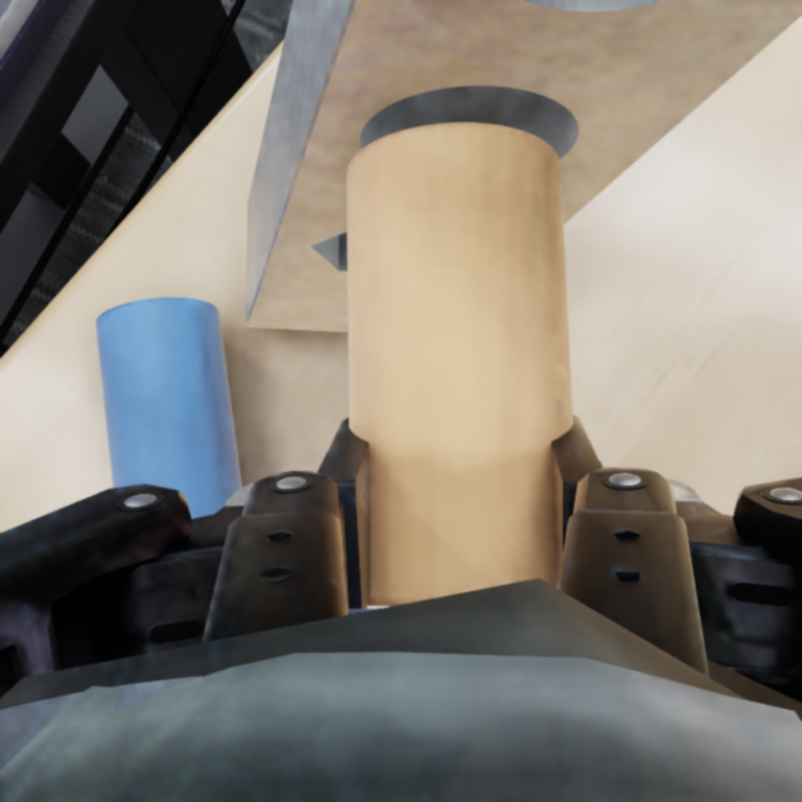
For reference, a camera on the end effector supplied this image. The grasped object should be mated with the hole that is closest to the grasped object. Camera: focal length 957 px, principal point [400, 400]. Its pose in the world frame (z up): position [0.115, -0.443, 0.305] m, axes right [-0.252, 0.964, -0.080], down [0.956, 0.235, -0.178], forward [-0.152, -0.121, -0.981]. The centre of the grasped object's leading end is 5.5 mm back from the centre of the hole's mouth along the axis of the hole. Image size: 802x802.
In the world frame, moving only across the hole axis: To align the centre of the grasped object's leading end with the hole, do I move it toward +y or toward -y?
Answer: +y

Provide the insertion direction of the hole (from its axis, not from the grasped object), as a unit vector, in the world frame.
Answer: [-0.97, -0.26, 0.00]

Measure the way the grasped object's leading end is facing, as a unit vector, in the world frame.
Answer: [-0.96, -0.27, 0.00]

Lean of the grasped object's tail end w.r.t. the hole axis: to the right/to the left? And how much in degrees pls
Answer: 1 degree right
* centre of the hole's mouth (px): [468, 141]
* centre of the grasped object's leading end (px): [452, 170]
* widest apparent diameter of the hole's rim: 219 px
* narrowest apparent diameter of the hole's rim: 98 px
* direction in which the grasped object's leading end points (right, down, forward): [-0.02, -0.98, 0.18]
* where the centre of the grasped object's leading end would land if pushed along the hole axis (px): [452, 142]
